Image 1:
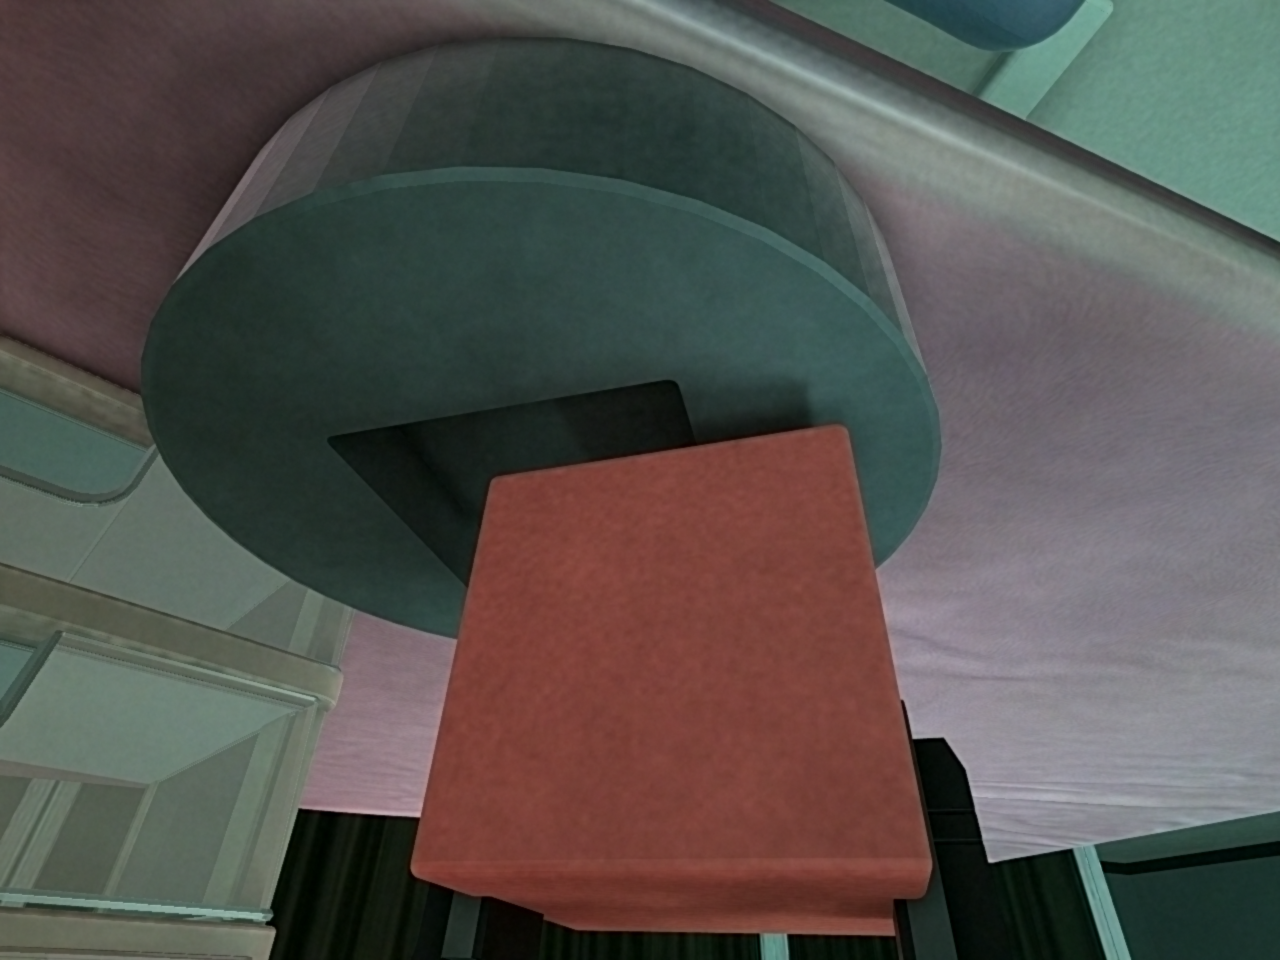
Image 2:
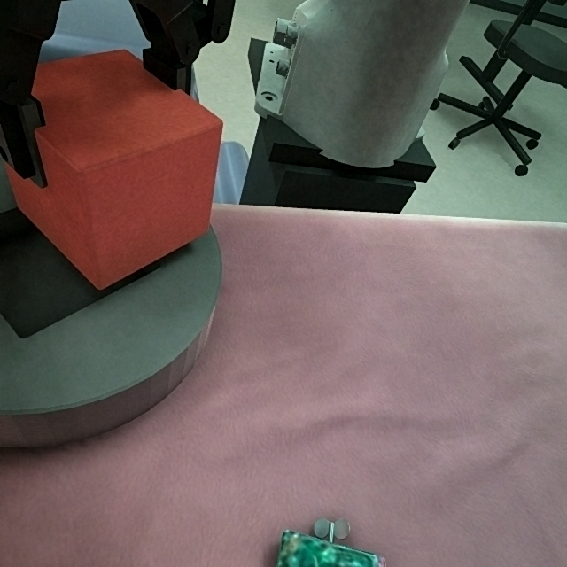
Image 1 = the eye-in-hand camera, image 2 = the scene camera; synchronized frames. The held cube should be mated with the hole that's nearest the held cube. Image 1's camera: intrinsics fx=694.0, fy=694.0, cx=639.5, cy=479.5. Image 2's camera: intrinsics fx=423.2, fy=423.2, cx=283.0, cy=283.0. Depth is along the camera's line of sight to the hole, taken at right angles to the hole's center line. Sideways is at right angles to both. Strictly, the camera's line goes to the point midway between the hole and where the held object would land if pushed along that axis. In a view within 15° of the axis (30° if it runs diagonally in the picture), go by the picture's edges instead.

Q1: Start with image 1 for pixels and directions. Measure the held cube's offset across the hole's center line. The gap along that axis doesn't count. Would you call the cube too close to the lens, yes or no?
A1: Yes

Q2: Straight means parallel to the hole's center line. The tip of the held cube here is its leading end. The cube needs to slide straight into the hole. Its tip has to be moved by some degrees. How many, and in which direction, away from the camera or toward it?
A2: 2 degrees, toward the camera.

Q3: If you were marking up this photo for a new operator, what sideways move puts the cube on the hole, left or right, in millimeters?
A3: Left, 32.5 mm

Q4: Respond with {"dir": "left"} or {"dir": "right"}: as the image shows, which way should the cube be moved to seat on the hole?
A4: {"dir": "left"}
